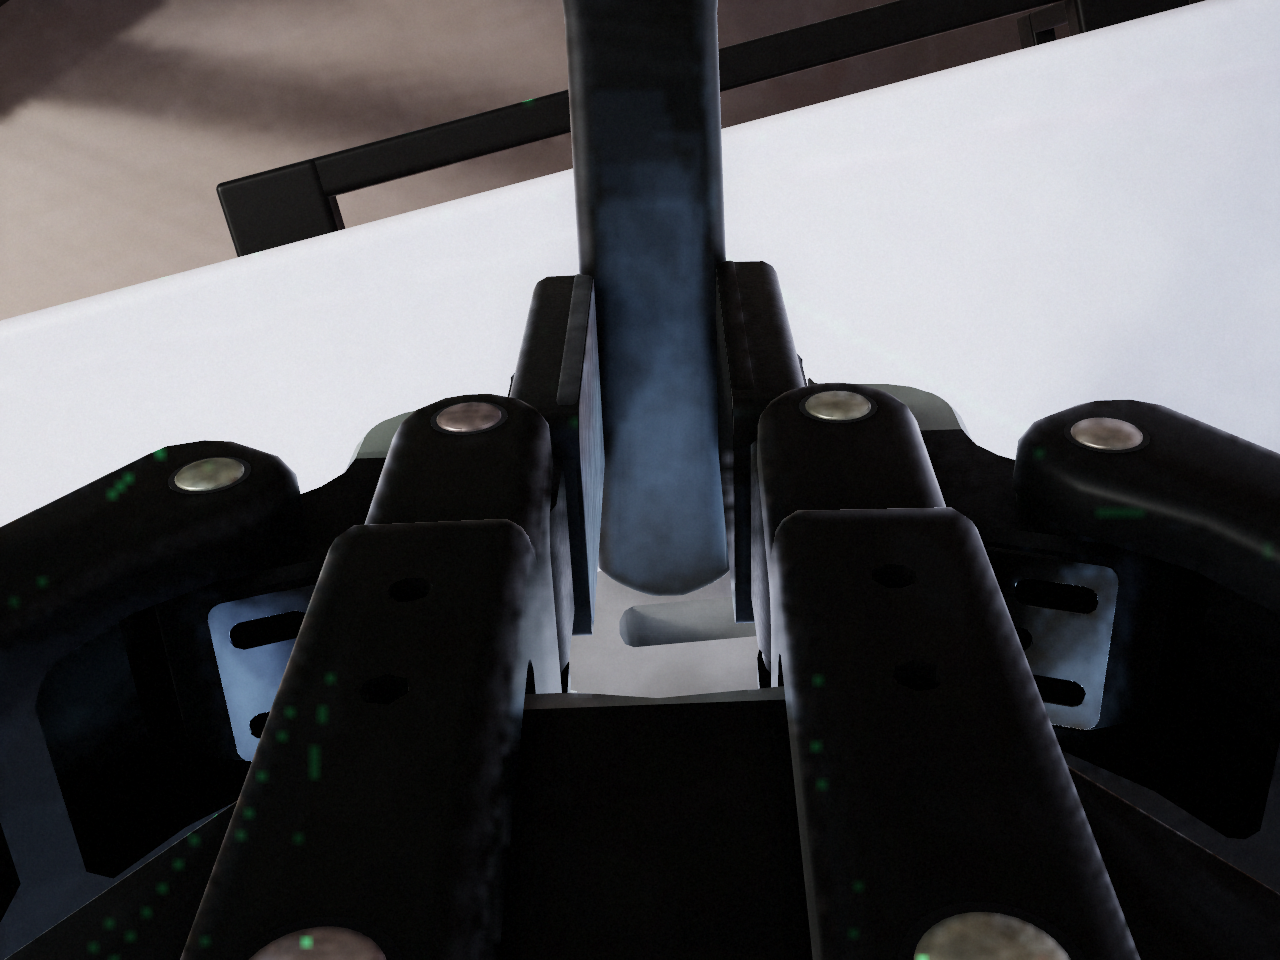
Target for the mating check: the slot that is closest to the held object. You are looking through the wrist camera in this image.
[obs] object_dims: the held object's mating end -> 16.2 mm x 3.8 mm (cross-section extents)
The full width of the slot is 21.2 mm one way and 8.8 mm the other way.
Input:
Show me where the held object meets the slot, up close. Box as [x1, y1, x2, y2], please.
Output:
[400, 0, 1140, 740]
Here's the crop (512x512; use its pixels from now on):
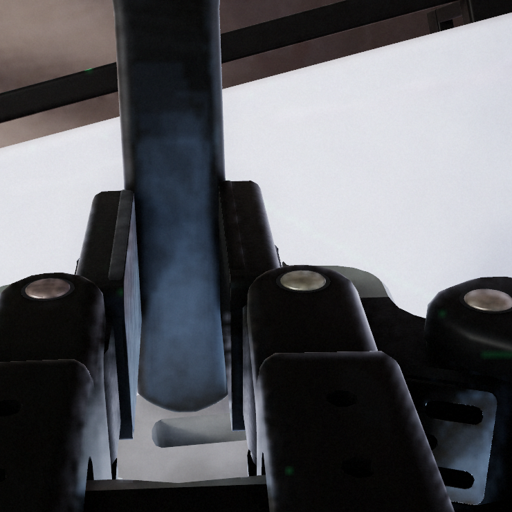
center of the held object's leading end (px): [185, 409]
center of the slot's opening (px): [213, 428]
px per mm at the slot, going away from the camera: 3.2
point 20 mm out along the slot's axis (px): [203, 325]
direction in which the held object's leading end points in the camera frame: [0.05, 0.87, 0.48]
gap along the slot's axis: 4.0 mm
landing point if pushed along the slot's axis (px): [187, 429]

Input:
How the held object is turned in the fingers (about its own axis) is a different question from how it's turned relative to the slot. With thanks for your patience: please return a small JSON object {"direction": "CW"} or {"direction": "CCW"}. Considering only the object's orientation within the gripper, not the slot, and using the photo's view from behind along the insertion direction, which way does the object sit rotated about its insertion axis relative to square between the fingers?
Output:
{"direction": "CW"}

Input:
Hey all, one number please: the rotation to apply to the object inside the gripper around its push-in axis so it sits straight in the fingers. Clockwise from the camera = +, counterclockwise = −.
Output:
-2°

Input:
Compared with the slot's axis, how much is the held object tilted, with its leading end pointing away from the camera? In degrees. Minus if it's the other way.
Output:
1

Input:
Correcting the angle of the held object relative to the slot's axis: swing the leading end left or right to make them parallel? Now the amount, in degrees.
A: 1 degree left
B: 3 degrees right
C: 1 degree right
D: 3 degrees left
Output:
B

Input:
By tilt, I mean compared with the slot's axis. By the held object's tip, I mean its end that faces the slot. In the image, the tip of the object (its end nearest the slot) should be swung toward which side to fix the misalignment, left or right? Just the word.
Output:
right

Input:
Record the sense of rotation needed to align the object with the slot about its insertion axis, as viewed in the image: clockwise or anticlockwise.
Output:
anticlockwise

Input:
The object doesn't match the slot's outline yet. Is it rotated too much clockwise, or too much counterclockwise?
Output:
It's rotated too much clockwise.
